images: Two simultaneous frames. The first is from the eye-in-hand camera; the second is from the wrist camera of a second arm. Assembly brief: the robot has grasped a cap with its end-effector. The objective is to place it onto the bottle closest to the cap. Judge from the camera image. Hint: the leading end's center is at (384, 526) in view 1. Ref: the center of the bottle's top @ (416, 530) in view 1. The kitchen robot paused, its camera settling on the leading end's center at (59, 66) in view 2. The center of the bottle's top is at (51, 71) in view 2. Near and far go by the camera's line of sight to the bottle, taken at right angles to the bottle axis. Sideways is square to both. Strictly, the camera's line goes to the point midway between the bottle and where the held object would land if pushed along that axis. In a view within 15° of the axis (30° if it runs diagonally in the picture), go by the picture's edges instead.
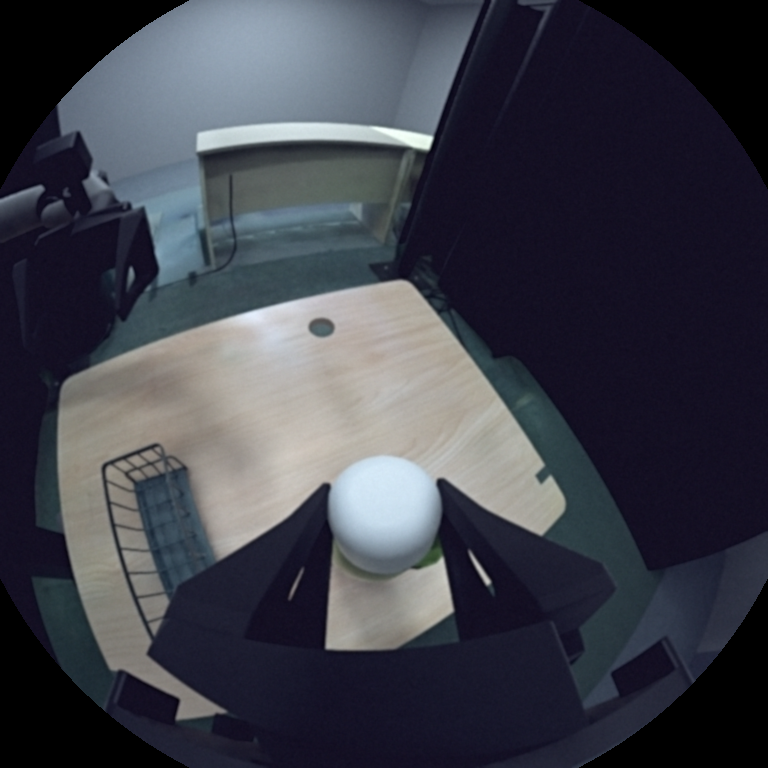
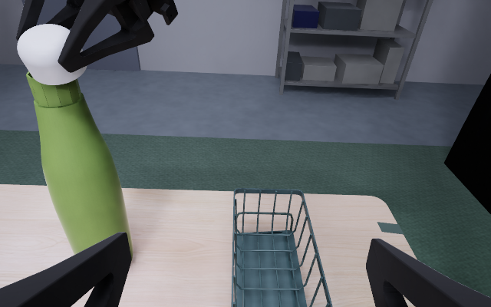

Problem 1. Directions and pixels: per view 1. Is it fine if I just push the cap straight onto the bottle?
Not yet. Tilt the cap's rear end 22 degrees toward the bottom of the picture and 7 degrees away from the viewer, pivoting on its leading end. Shift the cap 6 mm toward the bottom of the picture and 16 mm away from the viewer. Then guide it straight on.
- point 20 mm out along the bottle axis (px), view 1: (432, 526)
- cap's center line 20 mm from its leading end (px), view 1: (384, 505)
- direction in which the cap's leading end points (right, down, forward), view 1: [0.00, 0.79, 0.62]
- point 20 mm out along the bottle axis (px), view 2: (43, 48)
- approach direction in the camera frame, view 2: [-0.05, 0.83, 0.56]
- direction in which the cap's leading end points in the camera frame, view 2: [-0.07, 0.55, 0.83]
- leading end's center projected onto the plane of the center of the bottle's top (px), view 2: (62, 76)
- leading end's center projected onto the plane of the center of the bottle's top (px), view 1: (380, 528)
